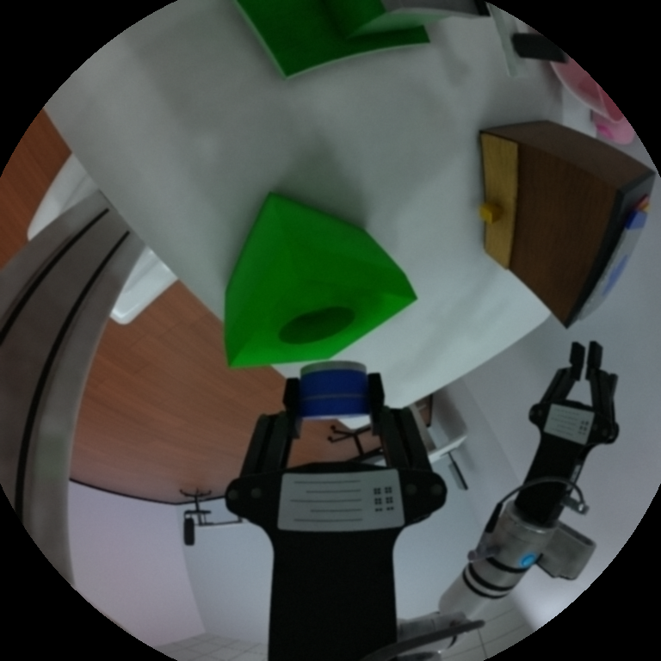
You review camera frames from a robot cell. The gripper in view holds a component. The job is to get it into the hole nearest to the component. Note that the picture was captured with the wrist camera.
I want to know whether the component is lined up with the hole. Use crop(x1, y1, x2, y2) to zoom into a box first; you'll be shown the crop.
crop(240, 260, 430, 450)
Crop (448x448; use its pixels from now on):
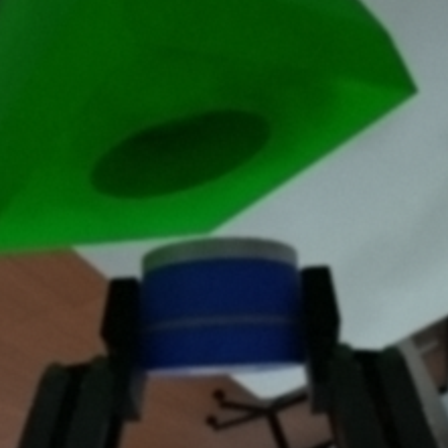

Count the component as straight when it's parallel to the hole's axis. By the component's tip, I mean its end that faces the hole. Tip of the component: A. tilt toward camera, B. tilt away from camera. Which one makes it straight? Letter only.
A

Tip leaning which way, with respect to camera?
Away from the camera.

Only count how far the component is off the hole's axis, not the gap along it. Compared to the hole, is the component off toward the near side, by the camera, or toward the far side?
Toward the far side, 12.8 mm.

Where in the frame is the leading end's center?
[219, 258]

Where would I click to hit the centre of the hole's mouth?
[181, 159]

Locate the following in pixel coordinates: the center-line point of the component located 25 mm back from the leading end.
[224, 362]

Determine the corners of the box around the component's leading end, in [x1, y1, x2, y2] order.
[141, 236, 297, 275]

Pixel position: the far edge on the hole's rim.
[191, 188]

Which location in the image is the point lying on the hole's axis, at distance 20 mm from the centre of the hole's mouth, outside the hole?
[207, 239]

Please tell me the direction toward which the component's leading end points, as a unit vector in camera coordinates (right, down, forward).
[-0.04, -0.92, 0.39]

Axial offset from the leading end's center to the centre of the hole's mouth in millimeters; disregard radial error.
22.3 mm

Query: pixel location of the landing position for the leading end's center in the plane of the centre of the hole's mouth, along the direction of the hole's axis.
[192, 175]

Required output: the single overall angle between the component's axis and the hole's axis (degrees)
15°
